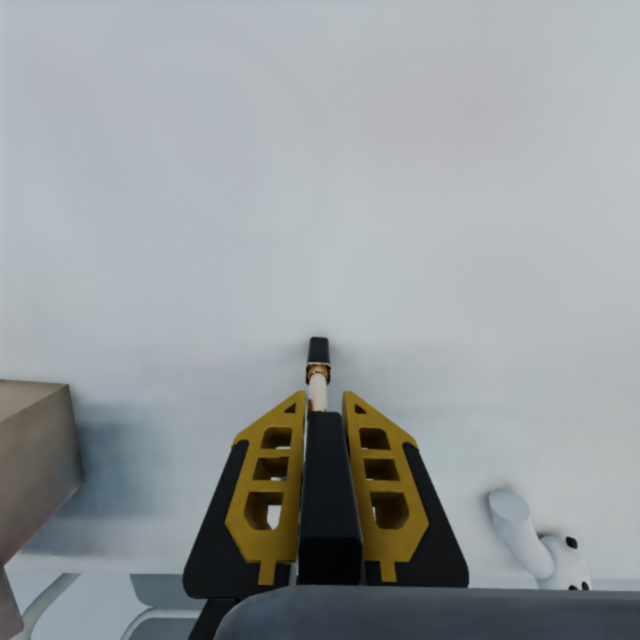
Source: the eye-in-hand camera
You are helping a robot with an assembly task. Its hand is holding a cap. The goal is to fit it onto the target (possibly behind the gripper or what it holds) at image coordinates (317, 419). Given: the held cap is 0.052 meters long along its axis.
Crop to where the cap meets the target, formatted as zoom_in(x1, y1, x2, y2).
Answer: zoom_in(260, 380, 400, 520)
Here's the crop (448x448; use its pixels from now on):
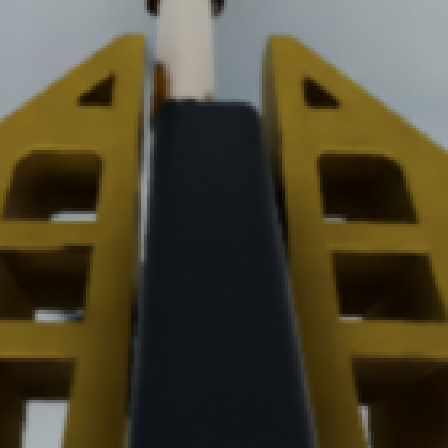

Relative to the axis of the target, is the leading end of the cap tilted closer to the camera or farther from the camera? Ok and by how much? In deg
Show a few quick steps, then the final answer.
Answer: If it were straight, the cap would be seen about 41° from end-on
It's seen about 33° from end-on
Its tail end leans 41 - 33 = 8° closer to the camera, so its leading end points farther from the camera
Answer: Farther, 8 deg

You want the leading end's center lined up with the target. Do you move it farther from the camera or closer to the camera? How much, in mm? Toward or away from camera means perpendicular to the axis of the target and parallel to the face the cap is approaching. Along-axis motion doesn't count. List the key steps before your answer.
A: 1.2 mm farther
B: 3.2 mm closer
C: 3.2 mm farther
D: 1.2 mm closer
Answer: Leading end at [206, 151], target at [182, 125]
Gap along the axis ≈ 1.2 mm
Pushed straight on, it lands at [206, 145]
Its miss has a component of 19.2 px farther from the camera
Scale that way ≈ 6.05 px/mm
Offset = 19.2 / 6.05 = 3.2 mm
Answer: B

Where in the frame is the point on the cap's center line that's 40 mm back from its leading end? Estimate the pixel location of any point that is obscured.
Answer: [217, 427]

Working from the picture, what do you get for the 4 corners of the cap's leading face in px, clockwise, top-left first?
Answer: [153, 100], [262, 102], [258, 201], [151, 199]

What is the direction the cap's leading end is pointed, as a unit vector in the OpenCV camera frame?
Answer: [-0.01, -0.15, 0.99]

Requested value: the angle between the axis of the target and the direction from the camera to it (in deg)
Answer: 39 deg
